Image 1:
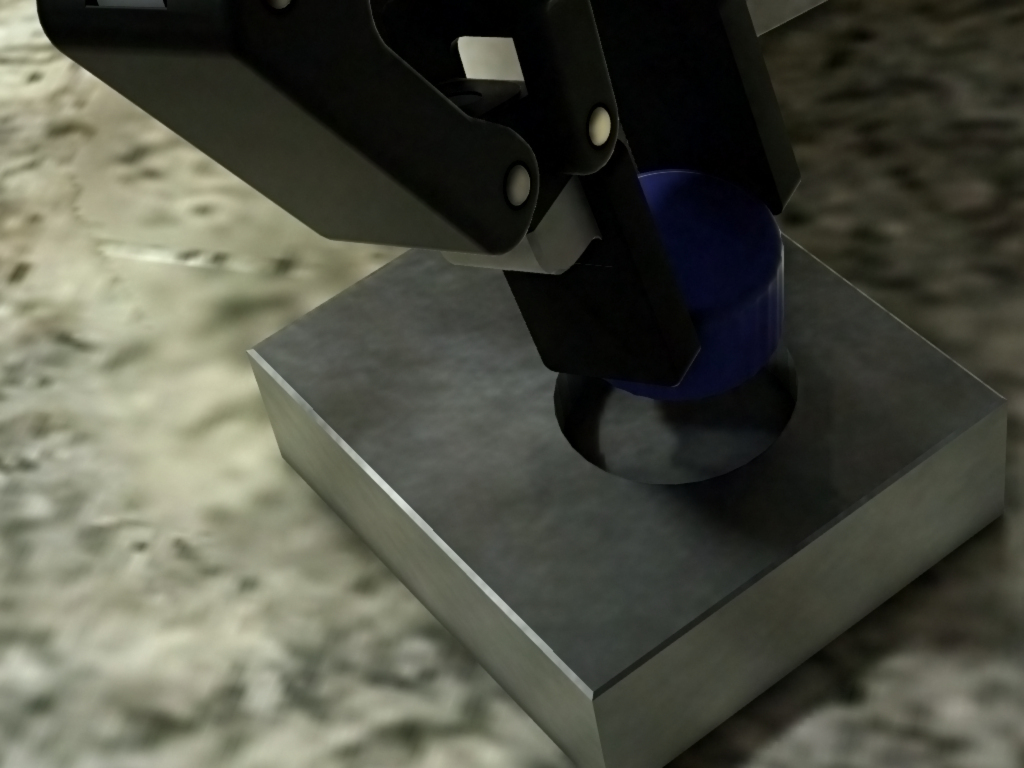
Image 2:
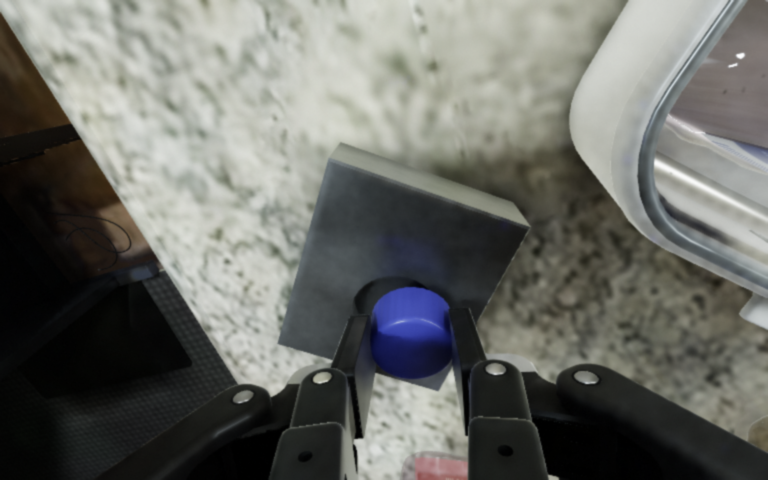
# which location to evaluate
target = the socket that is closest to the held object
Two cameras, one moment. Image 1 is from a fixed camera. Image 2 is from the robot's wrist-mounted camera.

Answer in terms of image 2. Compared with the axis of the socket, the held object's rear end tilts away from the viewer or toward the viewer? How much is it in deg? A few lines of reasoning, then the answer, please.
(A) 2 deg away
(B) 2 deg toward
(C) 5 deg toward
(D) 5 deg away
If it were straight, the held object would be seen about 37° from end-on
It's seen about 42° from end-on
Its rear end leans 42 - 37 = 5° away from the viewer, so its leading end points toward the viewer
Answer: D
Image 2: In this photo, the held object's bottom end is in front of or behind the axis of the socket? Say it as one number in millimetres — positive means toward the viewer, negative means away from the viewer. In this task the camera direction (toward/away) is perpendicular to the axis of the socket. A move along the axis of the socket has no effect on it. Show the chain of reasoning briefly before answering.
Image 2: leading end at (411, 319), socket at (394, 313)
Image 1: leading end at (676, 318), socket at (675, 389)
Let g be the gap along the axis, d the offset away from image 2's camera, and s the offset to the right in image 2
s ≈ 6.6 mm
In image 2 it looks 1.7 mm out along the axis: 0.6 g + 0.8 d - 0.03 s = 1.7
In image 1 it looks 10.2 mm out along the axis: 0.67 g - 0.45 d + 0.6 s = 10.2
Solving: g = 7.3 mm, d = -3.1 mm
Answer: 3.1
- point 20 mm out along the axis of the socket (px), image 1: (662, 294)
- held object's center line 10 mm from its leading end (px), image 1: (675, 271)
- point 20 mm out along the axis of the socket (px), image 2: (393, 347)
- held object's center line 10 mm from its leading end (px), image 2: (411, 338)
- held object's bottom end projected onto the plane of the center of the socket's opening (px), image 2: (411, 308)
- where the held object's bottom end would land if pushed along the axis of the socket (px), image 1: (680, 352)
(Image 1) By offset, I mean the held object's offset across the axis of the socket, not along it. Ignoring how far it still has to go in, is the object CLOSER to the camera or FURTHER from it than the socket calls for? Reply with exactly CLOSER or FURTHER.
FURTHER
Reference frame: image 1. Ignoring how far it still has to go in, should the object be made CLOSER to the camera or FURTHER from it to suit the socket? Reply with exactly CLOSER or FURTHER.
CLOSER
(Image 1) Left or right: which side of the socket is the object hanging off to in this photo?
right
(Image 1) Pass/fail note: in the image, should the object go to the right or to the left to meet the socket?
To the left
